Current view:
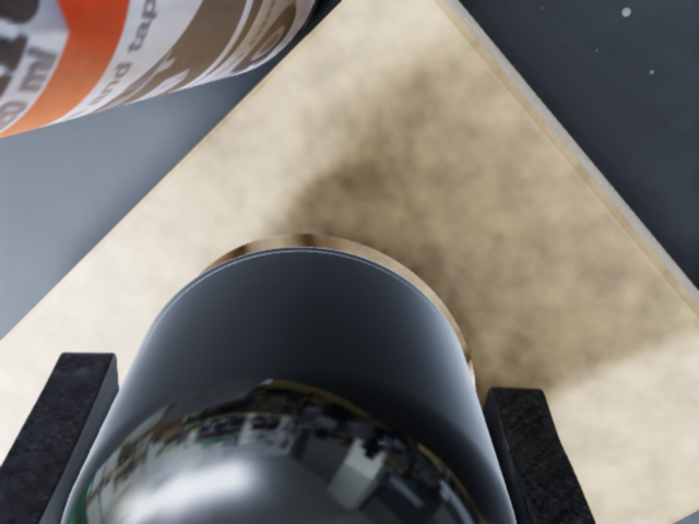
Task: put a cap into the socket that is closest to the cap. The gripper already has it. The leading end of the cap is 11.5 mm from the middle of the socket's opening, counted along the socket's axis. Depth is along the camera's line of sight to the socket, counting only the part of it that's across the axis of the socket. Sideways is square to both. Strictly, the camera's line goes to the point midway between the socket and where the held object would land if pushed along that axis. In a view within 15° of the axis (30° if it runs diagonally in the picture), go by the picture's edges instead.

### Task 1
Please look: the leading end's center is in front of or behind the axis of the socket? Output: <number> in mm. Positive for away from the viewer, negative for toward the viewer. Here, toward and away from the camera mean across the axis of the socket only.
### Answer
-3.1
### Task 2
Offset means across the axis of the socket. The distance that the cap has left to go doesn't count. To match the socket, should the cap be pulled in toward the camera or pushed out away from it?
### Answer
Pushed out
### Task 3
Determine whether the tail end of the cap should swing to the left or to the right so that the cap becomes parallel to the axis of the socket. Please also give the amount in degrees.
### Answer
left, 12°
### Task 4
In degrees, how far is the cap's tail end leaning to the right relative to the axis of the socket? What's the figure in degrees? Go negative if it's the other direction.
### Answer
12
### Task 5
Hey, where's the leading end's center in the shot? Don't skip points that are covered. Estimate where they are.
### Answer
(302, 404)
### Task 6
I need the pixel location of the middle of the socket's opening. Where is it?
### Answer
(314, 385)
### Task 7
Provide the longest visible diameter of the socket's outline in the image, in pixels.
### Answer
318 px
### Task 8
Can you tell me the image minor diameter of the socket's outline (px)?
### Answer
274 px
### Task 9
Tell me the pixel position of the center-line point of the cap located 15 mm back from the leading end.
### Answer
(298, 462)
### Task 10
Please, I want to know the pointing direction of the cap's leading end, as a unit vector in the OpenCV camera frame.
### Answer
[-0.02, -0.36, 0.93]
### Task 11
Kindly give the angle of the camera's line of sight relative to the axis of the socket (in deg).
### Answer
32°
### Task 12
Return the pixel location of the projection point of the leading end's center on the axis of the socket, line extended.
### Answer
(297, 420)
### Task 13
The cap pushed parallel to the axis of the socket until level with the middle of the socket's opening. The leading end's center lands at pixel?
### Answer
(318, 370)
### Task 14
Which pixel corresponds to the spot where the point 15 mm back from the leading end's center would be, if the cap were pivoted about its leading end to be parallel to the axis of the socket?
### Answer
(276, 459)
